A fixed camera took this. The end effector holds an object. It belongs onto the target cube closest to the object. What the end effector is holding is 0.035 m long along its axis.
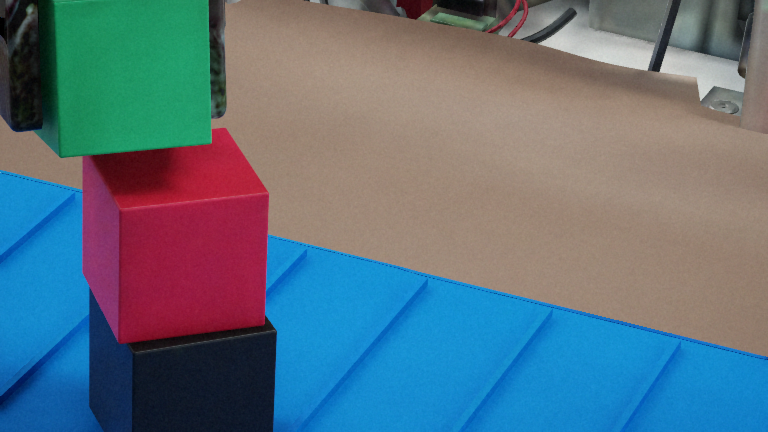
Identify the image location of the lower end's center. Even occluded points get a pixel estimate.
[116, 133]

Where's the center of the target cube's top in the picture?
[174, 166]

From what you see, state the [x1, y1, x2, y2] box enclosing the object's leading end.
[24, 110, 212, 158]

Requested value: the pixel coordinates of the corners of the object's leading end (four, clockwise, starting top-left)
[24, 123], [170, 110], [212, 144], [59, 158]

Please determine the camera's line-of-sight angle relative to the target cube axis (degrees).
63

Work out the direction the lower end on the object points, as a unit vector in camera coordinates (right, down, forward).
[0.01, 0.96, 0.27]

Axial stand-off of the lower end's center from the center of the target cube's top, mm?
8.8 mm

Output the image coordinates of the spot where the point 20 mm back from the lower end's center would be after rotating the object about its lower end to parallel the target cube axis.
[117, 54]

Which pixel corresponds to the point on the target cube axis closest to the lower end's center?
[175, 132]

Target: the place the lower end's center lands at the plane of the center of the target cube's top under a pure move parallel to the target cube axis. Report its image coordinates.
[116, 168]

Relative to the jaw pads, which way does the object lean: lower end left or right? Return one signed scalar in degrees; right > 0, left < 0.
0

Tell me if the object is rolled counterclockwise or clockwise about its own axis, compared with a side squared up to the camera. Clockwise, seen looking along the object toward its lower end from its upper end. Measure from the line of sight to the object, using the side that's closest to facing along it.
counterclockwise

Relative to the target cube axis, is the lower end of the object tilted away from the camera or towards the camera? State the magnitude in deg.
12° towards

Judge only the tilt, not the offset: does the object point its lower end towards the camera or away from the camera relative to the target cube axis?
towards

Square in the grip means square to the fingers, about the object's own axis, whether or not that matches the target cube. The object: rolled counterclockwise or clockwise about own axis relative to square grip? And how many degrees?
0°

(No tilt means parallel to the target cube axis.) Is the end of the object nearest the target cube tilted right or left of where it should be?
right

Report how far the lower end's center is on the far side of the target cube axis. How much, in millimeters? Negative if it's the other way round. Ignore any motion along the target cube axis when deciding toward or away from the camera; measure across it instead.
-1.2

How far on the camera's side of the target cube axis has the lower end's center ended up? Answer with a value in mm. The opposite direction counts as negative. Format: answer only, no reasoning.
1.2
